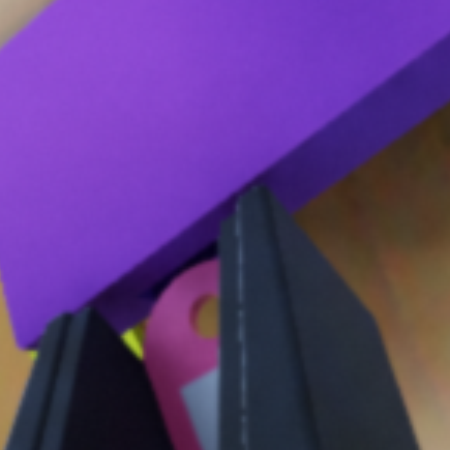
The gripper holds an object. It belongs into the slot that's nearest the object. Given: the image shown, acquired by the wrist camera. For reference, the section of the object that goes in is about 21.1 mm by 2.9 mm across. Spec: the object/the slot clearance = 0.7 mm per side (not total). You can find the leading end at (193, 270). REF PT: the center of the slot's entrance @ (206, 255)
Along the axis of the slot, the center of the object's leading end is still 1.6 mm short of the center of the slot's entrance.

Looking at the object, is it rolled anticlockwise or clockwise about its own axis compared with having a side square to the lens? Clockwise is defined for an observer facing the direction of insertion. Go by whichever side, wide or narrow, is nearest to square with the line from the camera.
anticlockwise

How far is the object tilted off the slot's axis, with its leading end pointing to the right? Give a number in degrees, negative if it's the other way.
-1

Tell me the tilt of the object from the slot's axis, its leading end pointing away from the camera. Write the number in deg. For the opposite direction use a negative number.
-1

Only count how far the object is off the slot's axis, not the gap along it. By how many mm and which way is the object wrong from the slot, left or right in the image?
2.3 mm left

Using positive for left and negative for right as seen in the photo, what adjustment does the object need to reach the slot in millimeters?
-2.3 mm

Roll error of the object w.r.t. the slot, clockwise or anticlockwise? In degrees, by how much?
clockwise, 16°

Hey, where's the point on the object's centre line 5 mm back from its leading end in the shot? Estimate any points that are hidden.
(208, 306)

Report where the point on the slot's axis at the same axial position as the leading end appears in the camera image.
(211, 266)

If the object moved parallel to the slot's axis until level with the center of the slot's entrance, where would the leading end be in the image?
(189, 259)
